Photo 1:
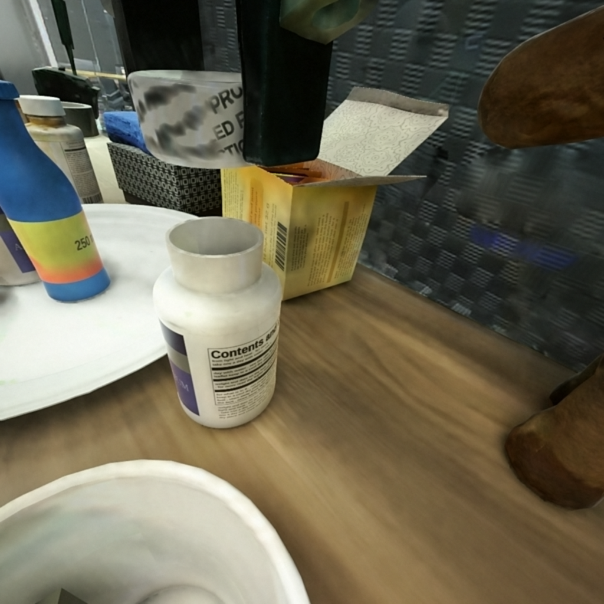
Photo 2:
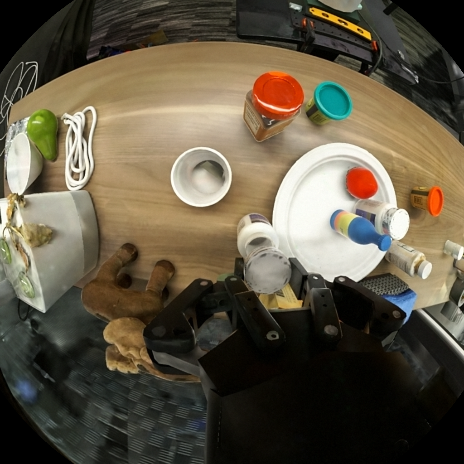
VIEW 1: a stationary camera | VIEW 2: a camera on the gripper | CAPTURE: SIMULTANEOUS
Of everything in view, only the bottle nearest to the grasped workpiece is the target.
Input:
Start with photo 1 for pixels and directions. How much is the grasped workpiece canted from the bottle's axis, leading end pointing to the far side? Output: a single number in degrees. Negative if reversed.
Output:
3
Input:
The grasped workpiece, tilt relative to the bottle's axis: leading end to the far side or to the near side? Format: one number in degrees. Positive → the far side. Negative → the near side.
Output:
3
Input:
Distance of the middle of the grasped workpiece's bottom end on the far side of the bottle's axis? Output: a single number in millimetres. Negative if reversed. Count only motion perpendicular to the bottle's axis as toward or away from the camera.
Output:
4.5
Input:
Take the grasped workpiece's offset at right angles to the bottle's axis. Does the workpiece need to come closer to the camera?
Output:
Yes.
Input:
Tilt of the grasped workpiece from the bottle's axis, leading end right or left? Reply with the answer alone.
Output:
right
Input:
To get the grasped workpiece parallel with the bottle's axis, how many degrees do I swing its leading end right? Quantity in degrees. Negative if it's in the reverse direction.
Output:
-4
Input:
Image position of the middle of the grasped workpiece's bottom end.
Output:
(220, 149)
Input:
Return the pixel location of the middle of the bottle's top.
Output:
(216, 234)
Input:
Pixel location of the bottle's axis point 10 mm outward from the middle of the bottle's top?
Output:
(213, 203)
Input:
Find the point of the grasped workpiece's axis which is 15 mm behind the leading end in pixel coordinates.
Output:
(211, 84)
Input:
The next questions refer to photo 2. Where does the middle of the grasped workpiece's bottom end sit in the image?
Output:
(265, 266)
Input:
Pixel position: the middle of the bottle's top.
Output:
(260, 250)
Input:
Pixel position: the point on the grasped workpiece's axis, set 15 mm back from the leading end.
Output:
(268, 272)
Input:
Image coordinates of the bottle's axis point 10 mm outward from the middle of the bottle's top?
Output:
(261, 254)
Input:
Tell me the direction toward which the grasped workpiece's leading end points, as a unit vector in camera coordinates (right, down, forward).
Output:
[0.02, -0.19, 0.98]
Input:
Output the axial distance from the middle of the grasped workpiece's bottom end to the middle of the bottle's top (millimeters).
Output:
24.1 mm
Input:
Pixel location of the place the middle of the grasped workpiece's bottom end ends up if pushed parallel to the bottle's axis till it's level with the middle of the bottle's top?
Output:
(262, 255)
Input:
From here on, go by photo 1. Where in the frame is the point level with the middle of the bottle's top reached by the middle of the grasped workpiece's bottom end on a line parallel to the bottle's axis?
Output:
(225, 228)
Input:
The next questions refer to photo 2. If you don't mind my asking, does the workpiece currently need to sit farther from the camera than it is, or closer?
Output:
closer
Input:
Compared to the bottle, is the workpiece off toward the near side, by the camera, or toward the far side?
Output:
Toward the far side, 5.5 mm.
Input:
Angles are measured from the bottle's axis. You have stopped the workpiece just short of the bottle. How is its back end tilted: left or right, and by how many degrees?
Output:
Right, 2°
